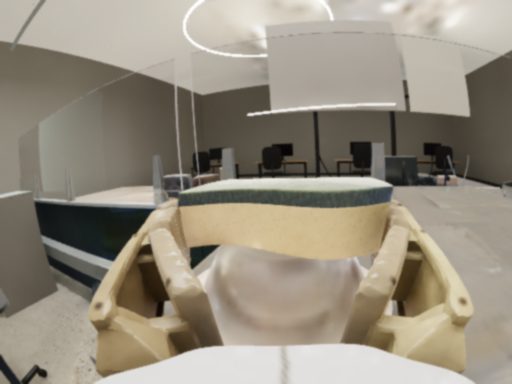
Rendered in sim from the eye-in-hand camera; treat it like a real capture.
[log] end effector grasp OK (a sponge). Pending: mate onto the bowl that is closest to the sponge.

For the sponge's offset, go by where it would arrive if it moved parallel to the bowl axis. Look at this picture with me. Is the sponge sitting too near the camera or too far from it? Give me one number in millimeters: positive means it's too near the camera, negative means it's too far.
+8.6 mm
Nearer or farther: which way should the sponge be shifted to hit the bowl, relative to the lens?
Farther
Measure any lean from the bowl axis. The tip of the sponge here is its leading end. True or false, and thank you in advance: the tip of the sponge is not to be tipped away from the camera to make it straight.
False
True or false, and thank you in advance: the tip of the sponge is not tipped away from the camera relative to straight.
True
